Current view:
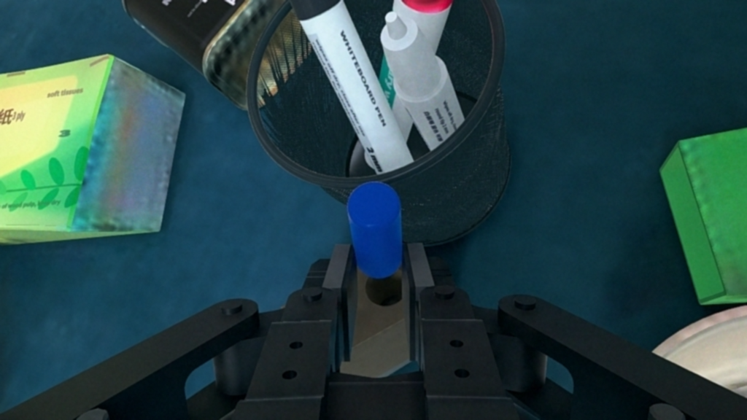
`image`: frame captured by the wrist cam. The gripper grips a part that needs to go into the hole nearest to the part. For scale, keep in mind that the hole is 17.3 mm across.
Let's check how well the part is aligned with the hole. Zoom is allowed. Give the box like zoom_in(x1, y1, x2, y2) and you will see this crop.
zoom_in(230, 130, 500, 400)
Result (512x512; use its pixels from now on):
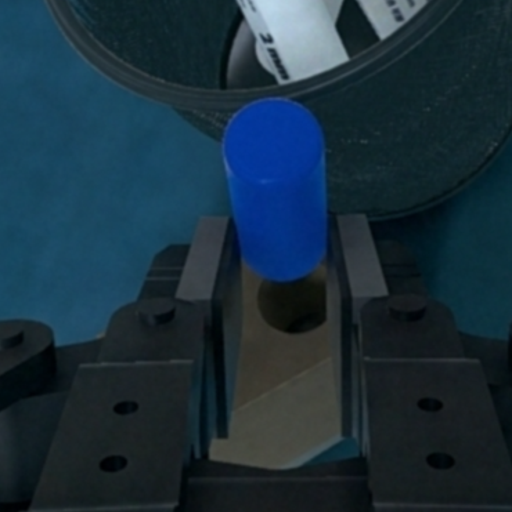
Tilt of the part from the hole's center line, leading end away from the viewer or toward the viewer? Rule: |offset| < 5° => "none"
Away
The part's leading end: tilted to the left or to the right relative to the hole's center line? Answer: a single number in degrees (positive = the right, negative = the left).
-5
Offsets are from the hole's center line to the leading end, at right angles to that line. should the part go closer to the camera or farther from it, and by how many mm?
farther from the camera, 3 mm
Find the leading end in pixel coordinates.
(282, 238)
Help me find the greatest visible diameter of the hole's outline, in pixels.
83
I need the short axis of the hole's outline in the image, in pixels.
73
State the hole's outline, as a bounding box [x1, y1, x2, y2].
[257, 259, 338, 333]
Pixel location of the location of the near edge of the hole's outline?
(310, 330)
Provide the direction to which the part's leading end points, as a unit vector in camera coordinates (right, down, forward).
[0.04, 0.42, 0.91]
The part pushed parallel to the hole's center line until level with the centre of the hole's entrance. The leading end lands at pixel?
(306, 304)
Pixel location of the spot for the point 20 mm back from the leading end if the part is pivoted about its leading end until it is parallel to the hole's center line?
(260, 176)
